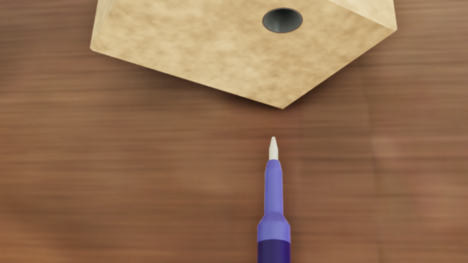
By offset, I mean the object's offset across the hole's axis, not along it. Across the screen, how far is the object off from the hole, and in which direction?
2.1 mm to the left
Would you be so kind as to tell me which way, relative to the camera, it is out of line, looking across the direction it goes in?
Away from the camera
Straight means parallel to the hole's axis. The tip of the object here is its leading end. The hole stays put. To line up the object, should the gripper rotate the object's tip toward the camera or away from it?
Rotate the tip 6° toward the camera.
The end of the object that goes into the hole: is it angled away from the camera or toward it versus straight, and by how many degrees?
Away from the camera, 6°
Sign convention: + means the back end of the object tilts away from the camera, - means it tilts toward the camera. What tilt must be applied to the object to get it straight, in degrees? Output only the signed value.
+6
